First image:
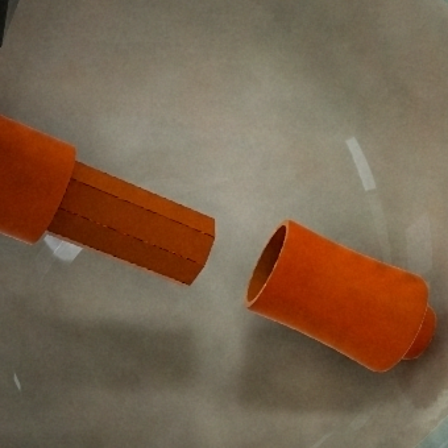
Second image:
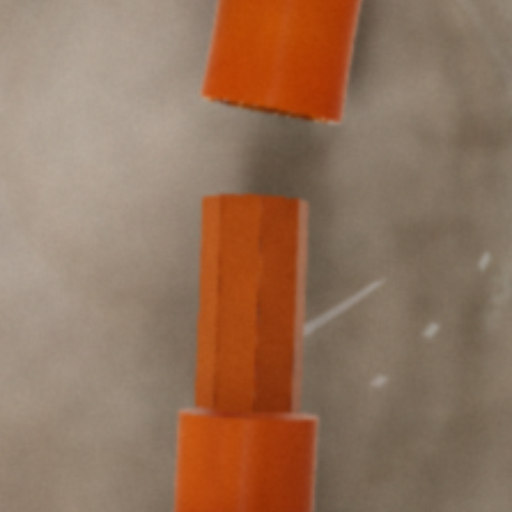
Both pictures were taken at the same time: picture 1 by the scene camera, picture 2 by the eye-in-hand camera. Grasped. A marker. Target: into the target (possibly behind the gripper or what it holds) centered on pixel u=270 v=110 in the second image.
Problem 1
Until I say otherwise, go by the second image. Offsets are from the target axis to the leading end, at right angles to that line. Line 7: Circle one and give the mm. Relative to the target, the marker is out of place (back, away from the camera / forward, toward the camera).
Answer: Back, away from the camera, 5.2 mm
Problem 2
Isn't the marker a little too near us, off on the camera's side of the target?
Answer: No
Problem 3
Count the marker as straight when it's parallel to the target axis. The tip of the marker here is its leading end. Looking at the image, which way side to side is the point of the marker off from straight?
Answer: Left
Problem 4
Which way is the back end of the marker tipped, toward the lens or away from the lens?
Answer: Toward the lens
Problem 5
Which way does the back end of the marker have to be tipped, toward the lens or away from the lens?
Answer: Away from the lens
